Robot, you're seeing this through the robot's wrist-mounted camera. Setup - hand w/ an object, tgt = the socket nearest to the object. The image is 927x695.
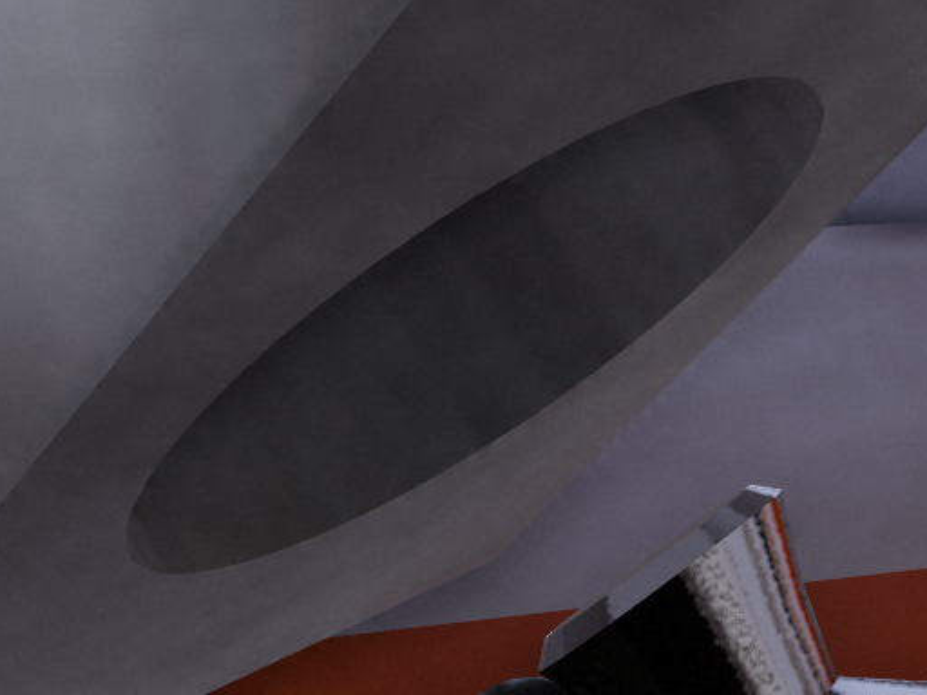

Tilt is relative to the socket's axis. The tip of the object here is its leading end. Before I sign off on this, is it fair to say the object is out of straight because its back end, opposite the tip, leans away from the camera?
Yes
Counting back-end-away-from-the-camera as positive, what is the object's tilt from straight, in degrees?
9.8 degrees
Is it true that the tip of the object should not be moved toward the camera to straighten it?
Yes
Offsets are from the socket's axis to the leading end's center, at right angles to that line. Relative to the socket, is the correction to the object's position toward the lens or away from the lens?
Toward the lens
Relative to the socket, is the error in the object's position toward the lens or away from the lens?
Away from the lens
